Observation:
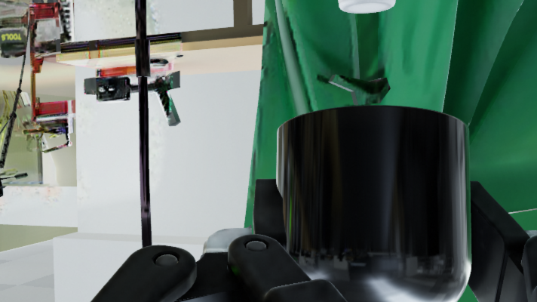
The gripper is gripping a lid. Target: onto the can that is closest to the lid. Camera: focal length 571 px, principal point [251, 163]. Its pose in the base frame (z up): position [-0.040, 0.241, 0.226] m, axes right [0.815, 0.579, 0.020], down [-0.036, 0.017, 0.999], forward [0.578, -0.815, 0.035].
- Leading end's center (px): [369, 134]
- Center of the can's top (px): [366, 7]
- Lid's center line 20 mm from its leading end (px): [369, 203]
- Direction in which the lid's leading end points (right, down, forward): [0.05, -0.97, 0.22]
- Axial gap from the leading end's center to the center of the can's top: 35 mm
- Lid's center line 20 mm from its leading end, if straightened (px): [370, 203]
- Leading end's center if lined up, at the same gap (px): [368, 134]
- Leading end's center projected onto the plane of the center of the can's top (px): [368, 10]
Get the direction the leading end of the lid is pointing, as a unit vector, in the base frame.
[0.20, -0.17, -0.96]
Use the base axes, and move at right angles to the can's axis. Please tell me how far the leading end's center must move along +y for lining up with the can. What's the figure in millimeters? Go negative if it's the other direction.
2
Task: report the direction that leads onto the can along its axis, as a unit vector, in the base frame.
[0.00, 0.00, -1.00]
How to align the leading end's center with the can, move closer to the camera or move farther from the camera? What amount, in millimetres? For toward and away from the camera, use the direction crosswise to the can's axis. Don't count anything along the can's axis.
3 mm closer
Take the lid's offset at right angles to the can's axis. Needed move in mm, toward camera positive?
3 mm
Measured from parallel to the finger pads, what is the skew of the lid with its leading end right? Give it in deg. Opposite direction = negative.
2
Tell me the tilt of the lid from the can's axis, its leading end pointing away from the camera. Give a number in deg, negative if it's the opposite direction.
15
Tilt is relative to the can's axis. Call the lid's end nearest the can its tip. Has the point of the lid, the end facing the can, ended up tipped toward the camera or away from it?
Away from it
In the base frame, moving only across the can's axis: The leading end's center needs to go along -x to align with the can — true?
Yes
